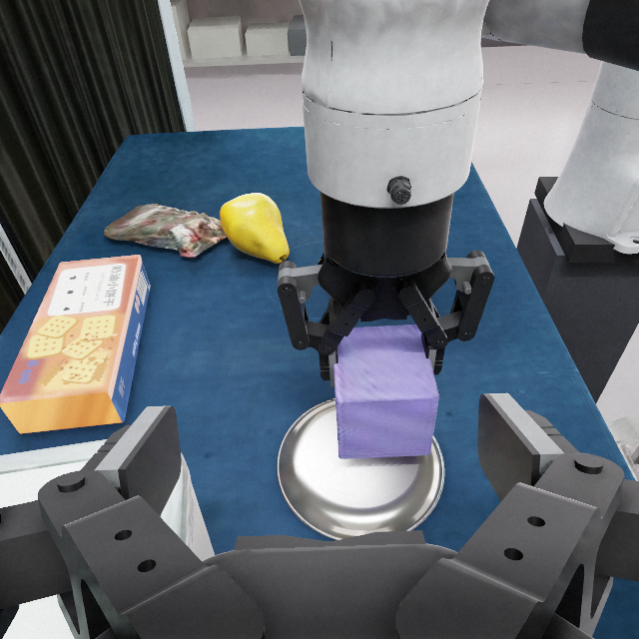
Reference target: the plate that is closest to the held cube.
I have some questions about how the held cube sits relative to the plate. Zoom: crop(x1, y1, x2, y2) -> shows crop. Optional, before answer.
crop(220, 270, 500, 550)
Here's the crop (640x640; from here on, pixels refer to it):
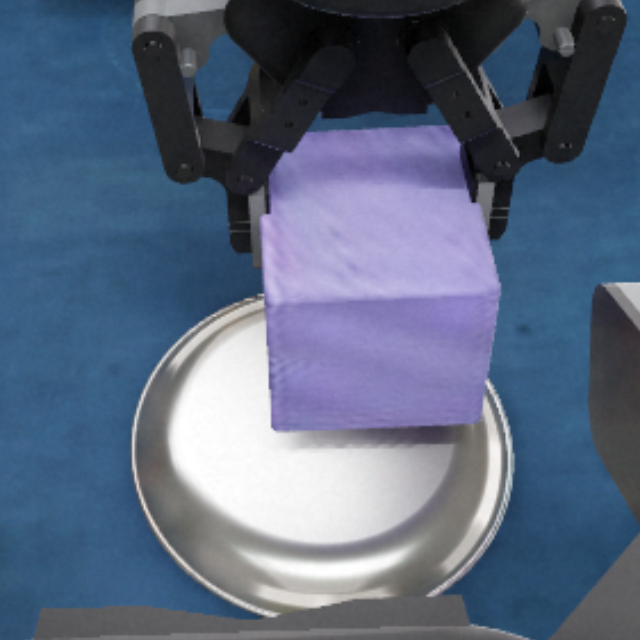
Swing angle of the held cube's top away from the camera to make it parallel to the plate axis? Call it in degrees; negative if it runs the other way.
0
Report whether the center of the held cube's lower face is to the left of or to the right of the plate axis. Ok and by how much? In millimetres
Right, 14.3 mm
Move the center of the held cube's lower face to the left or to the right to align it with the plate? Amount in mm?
Left, 14.3 mm
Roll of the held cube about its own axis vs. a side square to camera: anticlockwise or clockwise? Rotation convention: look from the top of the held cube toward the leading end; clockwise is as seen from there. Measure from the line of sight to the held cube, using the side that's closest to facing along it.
Anticlockwise
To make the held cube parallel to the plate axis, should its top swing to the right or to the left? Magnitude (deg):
Right, 1°
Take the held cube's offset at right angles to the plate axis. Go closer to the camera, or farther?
Closer.
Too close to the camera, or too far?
Too far.
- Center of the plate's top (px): (320, 417)
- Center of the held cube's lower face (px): (364, 341)
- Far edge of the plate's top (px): (328, 298)
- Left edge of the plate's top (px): (170, 405)
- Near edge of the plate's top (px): (310, 562)
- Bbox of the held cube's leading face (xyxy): [262, 259, 481, 434]
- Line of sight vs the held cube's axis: 37°
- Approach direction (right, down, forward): [0.03, 0.74, 0.68]
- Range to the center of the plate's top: 44.1 cm
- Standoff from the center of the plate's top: 24.8 mm
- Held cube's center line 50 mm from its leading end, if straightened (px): (371, 249)
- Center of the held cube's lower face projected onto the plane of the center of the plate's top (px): (361, 382)
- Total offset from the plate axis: 22.0 mm
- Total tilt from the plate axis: 1°
